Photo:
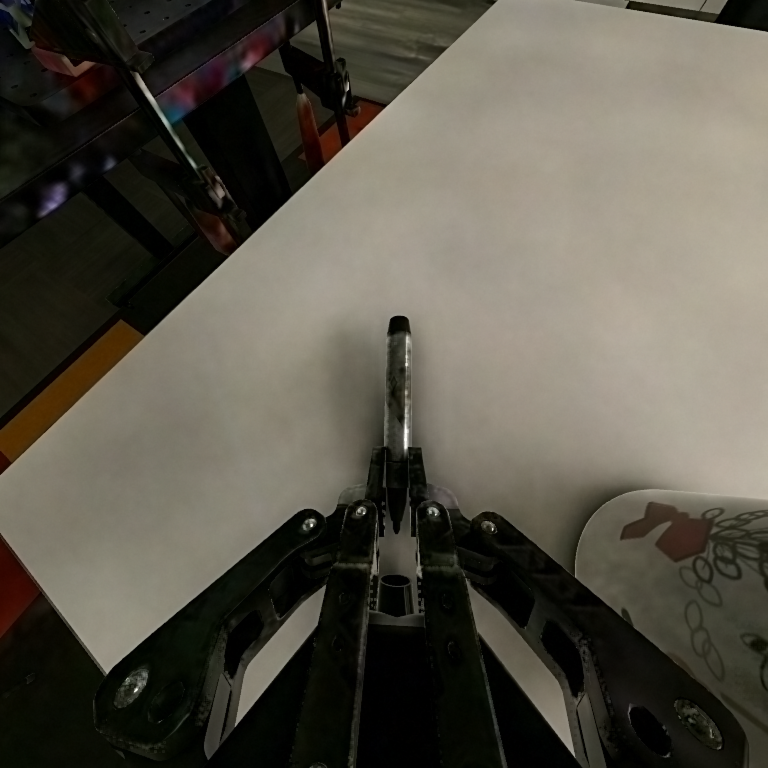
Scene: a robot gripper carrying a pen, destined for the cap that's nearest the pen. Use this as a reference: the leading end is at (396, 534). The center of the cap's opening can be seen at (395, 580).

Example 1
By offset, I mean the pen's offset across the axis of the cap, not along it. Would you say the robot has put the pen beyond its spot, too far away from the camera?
Yes

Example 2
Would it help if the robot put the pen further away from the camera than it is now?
No

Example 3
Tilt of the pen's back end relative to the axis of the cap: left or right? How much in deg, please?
0 degrees

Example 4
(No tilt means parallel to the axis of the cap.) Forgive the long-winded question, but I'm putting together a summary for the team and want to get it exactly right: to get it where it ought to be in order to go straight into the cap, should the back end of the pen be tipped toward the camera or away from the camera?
Away

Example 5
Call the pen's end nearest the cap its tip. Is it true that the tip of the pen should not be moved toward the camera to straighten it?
No

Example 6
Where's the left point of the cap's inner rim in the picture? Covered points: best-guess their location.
(381, 579)

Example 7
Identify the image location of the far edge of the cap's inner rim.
(395, 574)

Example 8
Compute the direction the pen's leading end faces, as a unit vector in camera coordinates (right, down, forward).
[-0.03, 0.98, -0.22]

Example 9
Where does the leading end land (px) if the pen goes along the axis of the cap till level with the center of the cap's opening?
(395, 576)
